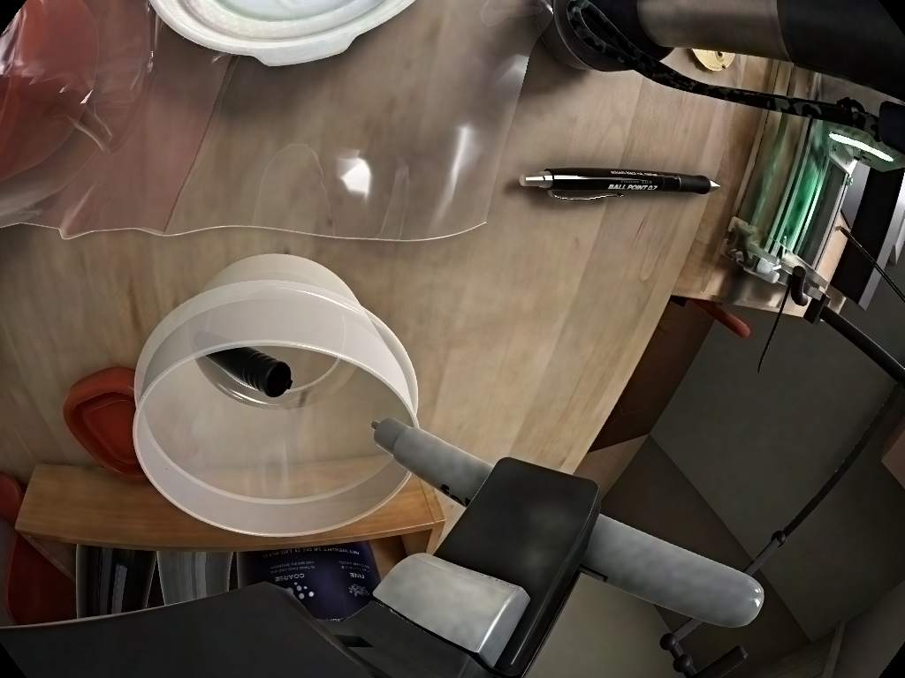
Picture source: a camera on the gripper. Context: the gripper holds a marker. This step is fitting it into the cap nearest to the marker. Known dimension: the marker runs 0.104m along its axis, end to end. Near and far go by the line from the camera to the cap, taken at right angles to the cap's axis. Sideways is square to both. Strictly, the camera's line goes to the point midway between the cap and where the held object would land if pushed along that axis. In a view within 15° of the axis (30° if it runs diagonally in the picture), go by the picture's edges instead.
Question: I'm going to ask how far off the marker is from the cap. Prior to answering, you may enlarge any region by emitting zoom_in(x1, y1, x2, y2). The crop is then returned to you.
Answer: zoom_in(230, 260, 530, 560)
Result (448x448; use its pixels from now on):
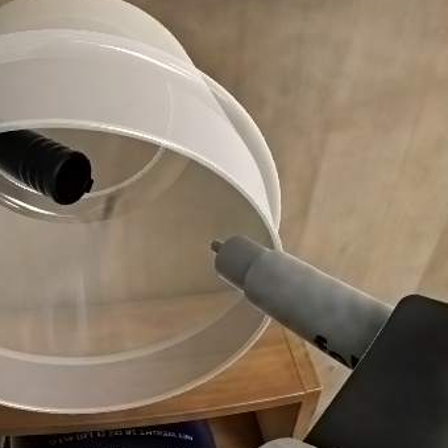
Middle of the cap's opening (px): (73, 179)
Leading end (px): (212, 244)
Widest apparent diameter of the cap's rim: 49 px
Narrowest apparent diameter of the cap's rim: 32 px
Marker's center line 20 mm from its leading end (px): (280, 285)
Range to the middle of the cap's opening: 12.6 cm
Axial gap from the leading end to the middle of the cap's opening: 35.1 mm
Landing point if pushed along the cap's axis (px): (86, 185)
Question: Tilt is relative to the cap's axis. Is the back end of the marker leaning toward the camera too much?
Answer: Yes
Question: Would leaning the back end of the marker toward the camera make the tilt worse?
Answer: Yes
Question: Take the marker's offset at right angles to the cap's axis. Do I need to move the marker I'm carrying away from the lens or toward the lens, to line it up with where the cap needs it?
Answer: I need to move it toward the lens.
